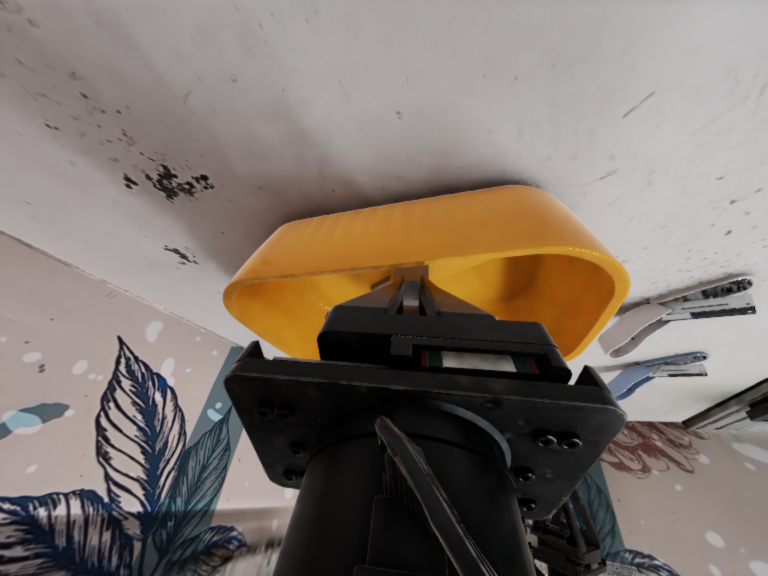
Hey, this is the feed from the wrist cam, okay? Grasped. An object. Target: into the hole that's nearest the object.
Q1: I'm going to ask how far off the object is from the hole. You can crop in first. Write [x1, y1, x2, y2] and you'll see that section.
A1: [370, 260, 470, 360]
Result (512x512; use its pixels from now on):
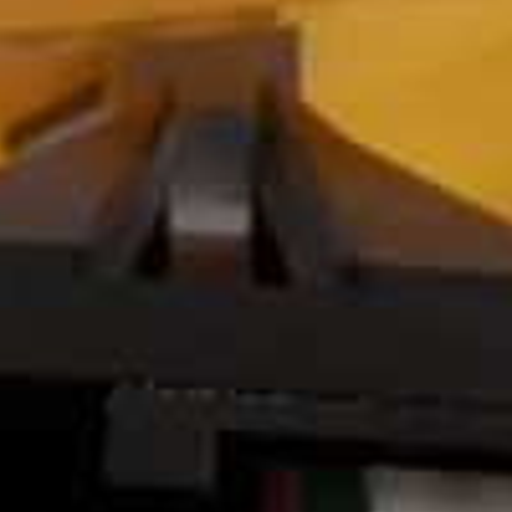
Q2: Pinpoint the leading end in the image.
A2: (211, 213)
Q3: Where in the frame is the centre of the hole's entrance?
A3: (194, 276)
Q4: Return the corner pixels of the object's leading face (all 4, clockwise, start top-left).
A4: (163, 191), (260, 196), (260, 235), (161, 231)
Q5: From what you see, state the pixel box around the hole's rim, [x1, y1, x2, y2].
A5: [140, 249, 247, 304]
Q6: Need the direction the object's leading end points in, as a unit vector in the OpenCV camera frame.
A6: [0.05, 0.58, 0.82]
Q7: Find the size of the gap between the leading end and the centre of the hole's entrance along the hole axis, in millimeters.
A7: 22 mm
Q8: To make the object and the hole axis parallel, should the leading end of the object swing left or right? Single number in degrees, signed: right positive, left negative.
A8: 1
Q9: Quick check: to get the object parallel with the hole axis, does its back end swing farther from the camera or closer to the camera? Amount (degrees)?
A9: 0 degrees
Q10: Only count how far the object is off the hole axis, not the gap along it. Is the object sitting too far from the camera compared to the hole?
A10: No
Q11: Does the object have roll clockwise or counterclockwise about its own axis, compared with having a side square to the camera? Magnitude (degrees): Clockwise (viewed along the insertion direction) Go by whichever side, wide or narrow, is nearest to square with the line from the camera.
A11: counterclockwise, 2 degrees
